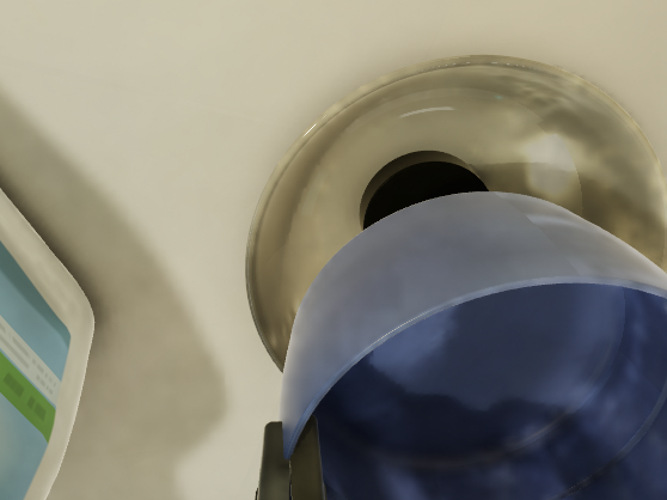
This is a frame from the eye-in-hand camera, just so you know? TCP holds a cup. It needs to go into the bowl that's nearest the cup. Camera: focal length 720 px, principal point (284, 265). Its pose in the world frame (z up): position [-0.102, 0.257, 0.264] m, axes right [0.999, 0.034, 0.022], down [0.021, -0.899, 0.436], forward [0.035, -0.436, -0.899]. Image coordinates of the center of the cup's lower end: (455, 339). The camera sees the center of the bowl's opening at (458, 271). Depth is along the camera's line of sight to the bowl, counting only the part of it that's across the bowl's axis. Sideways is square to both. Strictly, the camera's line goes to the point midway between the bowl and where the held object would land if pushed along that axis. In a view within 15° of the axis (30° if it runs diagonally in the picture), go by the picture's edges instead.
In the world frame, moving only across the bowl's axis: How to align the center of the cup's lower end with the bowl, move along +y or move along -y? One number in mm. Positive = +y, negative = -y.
+3
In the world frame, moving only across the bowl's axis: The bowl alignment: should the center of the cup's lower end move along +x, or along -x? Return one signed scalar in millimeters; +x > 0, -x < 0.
+10
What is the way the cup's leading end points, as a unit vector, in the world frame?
[-0.05, 0.09, -0.99]
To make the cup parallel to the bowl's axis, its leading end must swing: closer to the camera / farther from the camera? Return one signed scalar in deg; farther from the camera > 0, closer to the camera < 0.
+6
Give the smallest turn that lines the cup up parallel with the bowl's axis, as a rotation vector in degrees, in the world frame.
[-5, -3, 0]
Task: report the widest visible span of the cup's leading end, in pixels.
338
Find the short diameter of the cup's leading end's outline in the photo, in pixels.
258
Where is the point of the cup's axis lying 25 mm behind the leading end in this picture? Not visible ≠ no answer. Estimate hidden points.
(482, 398)
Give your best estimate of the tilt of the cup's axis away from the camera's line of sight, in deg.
40
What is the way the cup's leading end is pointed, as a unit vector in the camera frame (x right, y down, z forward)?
[-0.07, -0.51, 0.85]
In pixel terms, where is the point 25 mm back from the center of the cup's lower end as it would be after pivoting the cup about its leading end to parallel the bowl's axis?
(478, 392)
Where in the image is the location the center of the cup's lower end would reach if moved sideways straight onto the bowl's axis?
(490, 332)
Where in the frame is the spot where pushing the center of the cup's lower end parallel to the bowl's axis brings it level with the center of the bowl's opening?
(428, 278)
